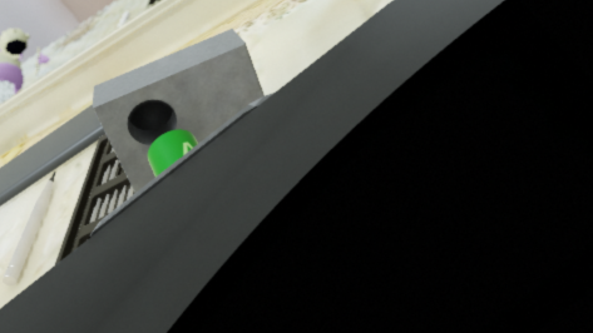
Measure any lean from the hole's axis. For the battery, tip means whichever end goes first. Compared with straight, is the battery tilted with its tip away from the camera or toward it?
It's tilted with its tip toward the camera.
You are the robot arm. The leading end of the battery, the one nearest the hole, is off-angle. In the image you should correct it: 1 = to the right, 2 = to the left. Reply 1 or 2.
1
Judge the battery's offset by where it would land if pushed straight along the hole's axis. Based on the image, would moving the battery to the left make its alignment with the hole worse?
No
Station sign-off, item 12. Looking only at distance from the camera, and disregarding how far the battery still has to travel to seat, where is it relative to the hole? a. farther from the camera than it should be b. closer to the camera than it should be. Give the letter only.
b
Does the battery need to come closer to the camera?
No.
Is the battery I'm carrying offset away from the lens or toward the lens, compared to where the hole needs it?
It's offset toward the lens.
